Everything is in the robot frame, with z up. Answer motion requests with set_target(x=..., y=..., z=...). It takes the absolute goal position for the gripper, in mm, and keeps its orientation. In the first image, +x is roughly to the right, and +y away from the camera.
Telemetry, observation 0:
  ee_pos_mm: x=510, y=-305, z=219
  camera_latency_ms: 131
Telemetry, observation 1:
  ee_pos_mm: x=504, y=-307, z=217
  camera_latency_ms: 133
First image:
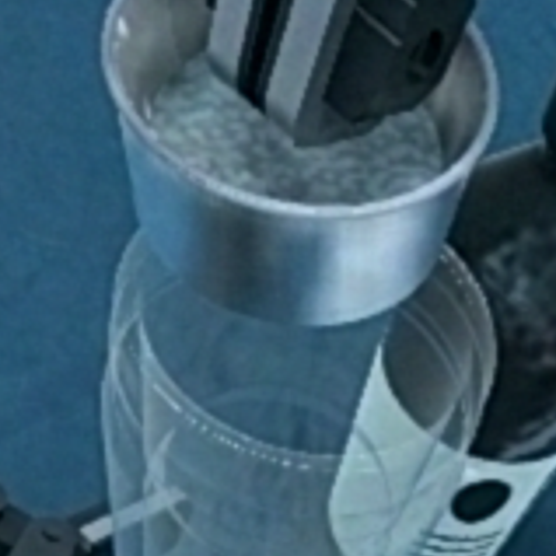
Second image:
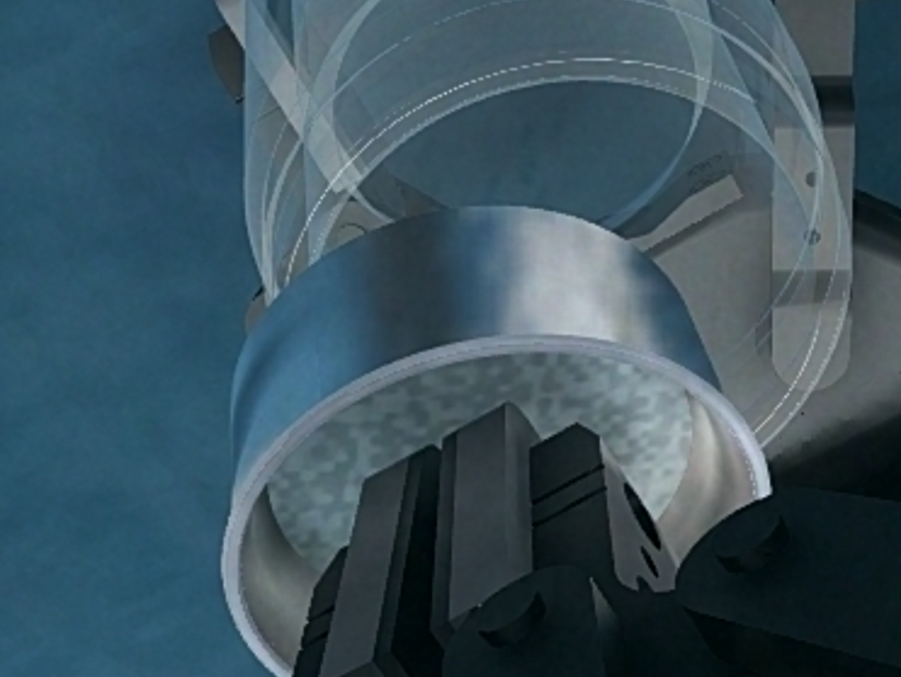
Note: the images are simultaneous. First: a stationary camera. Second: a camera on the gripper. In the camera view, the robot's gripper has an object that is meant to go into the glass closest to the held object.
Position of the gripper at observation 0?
x=510, y=-305, z=219
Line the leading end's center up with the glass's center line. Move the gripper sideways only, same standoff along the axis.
set_target(x=510, y=-317, z=217)
